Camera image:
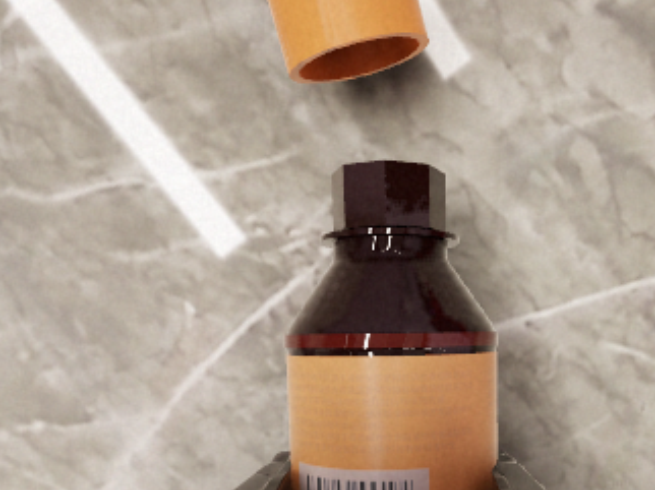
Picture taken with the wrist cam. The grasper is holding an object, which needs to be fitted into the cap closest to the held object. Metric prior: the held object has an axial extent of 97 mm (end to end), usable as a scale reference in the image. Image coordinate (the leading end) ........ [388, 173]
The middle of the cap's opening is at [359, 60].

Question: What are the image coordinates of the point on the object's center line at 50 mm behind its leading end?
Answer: [394, 416]
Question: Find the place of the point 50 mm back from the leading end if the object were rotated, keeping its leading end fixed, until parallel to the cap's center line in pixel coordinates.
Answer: [449, 400]
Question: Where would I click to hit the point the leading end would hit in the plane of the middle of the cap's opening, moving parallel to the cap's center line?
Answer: [357, 58]
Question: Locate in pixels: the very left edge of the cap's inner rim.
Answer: [299, 75]
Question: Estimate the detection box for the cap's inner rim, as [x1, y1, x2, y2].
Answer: [299, 36, 418, 80]
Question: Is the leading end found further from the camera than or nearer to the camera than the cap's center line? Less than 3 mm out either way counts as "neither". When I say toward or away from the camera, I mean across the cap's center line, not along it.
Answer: neither
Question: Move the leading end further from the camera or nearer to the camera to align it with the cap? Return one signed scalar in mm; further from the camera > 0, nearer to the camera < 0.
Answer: 1.7
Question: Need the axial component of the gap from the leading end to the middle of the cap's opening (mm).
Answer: 21.7 mm
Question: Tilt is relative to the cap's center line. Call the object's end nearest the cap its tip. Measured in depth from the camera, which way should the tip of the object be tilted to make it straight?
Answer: Toward the camera
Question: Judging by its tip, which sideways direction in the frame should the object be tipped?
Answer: Left
